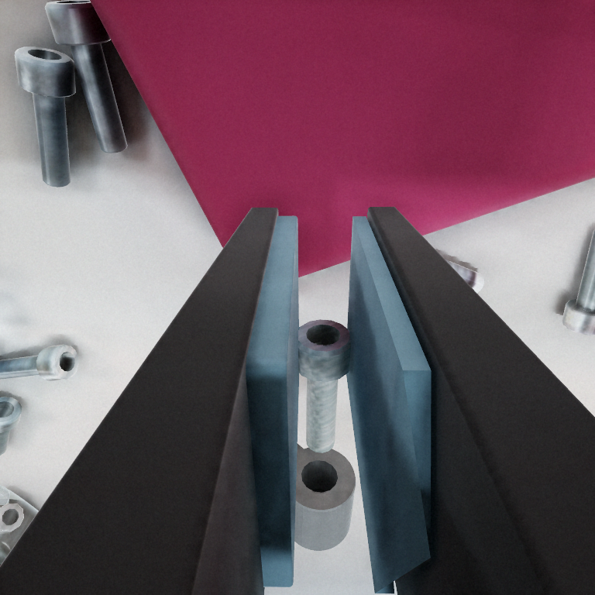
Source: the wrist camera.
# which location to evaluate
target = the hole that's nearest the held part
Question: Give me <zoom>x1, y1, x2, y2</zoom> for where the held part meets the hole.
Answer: <zoom>180, 320, 450, 590</zoom>
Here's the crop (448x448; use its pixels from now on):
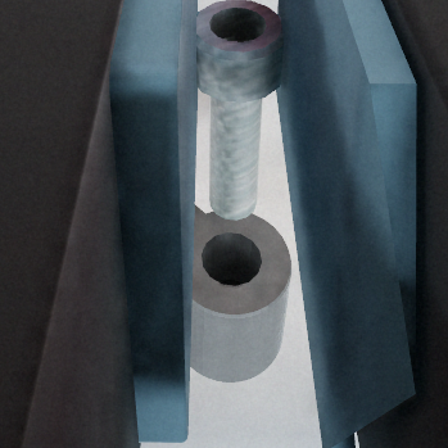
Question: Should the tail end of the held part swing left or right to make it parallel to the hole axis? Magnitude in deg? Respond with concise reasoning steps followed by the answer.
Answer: Leading end at (232, 203)
20 mm back along its center line: (236, 71)
If it were straight, that would be at (240, 72)
The difference has a component of 4.0 px left
At about 9.85 px/mm, that's 4.0 / 9.85 = 0.4 mm
Its tail end leans asin(0.4 / 20) = 1° that way, so its leading end points right
Answer: right, 1°
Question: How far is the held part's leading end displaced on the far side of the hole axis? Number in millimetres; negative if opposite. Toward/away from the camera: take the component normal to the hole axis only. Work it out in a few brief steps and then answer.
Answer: Leading end at (232, 203), hole at (231, 258)
Gap along the axis ≈ 17.2 mm
Pushed straight in, it lands at (227, 291)
Its miss has a component of 33.6 px to the near side
Scale that way ≈ 6.8 px/mm
Offset = 33.6 / 6.8 = 4.9 mm
Answer: -4.9
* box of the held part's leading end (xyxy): [209, 184, 256, 223]
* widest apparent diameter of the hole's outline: 60 px
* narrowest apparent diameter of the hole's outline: 52 px
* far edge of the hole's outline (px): (233, 232)
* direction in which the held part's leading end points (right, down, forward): [0.01, 0.85, 0.53]
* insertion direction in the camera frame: [-0.01, 0.85, 0.53]
